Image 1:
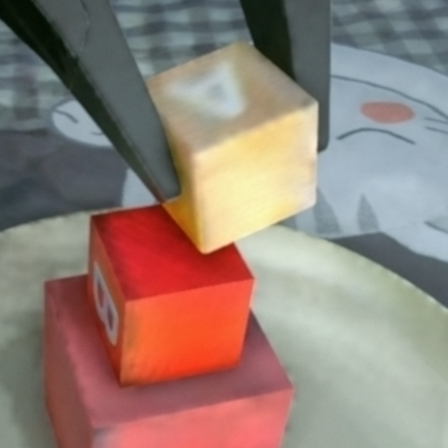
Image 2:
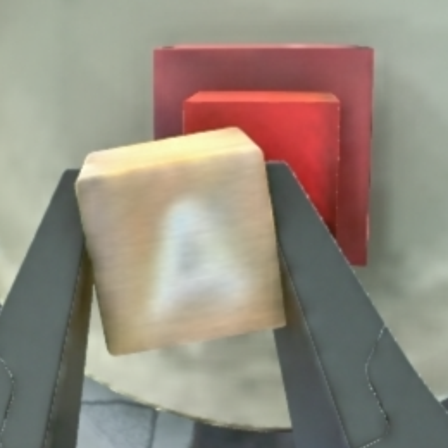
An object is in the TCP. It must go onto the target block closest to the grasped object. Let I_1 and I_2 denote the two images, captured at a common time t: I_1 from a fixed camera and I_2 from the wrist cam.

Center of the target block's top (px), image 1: (169, 245)
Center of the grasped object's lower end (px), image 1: (227, 194)
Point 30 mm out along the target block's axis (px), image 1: (180, 138)
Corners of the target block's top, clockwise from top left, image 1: (88, 214), (208, 195), (256, 278), (125, 302)
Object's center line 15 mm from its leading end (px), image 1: (224, 144)
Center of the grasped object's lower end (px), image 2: (175, 214)
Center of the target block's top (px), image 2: (259, 178)
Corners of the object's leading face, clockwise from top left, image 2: (85, 152), (239, 125), (263, 274), (113, 300)
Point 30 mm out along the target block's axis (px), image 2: (254, 212)
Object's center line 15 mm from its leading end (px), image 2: (179, 233)
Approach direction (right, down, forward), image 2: [0.14, -0.16, 0.98]
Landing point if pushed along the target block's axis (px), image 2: (180, 206)
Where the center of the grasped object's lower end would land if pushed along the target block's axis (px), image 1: (223, 218)

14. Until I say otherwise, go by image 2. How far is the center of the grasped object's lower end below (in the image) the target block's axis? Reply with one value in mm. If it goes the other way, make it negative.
6.0

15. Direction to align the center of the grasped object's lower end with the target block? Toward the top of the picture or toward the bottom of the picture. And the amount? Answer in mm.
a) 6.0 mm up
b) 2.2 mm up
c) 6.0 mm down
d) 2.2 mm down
a

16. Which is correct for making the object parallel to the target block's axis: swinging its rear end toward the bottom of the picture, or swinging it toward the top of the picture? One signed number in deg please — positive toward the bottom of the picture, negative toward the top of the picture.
0.3

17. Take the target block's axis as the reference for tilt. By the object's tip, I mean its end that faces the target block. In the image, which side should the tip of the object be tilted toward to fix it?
Right

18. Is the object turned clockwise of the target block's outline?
No.

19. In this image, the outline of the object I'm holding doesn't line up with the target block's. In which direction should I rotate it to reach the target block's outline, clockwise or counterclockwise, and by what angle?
Clockwise, 9.5°.

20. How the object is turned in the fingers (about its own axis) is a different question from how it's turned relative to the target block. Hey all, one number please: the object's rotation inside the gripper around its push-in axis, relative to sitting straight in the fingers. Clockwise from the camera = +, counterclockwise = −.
-8.2°

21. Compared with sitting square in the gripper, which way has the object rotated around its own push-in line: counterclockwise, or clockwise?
It has rotated counterclockwise, by 8.2 degrees.
